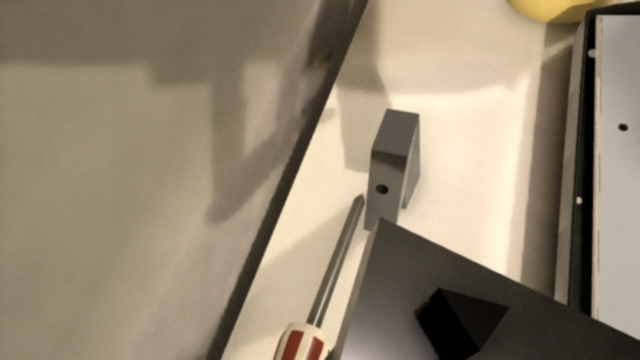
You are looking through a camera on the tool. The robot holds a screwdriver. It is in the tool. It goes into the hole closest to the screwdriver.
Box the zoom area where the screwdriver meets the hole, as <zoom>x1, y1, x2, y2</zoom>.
<zoom>320, 170, 420, 270</zoom>
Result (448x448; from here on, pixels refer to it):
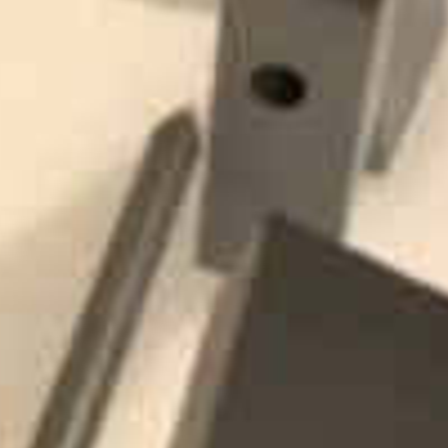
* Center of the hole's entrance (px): x=277, y=86
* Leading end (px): x=191, y=99
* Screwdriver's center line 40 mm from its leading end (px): x=87, y=372
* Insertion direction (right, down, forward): [0.31, -0.64, 0.70]
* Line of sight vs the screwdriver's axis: 43°
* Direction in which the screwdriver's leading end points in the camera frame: [0.32, -0.62, 0.72]
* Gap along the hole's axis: 2.0 mm
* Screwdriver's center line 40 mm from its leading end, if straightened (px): x=90, y=379
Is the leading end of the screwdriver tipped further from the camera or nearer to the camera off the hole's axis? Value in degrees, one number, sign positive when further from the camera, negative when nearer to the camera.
+1
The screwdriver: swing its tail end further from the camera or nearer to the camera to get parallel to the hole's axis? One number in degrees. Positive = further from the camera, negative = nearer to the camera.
+1
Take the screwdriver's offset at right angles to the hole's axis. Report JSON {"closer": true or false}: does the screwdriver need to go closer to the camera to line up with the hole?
{"closer": true}
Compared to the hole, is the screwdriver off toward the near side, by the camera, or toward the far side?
Toward the far side, 4.1 mm.
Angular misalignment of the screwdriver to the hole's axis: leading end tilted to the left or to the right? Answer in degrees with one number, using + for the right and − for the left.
+1
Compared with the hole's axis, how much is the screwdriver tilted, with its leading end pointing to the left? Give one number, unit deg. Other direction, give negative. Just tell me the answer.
-1
